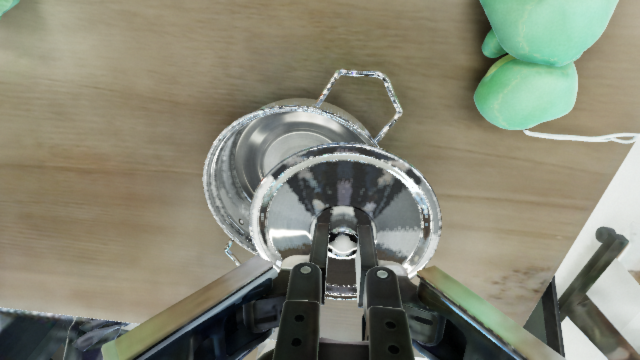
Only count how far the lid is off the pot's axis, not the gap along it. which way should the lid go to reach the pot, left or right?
left
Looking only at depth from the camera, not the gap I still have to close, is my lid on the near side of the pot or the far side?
It's on the far side.
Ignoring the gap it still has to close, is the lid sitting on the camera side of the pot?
No
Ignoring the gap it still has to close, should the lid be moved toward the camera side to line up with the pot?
Yes
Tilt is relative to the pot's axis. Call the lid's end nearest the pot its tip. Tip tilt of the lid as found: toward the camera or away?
As found, the tip is tilted 3.2° away from the camera.
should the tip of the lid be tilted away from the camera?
no
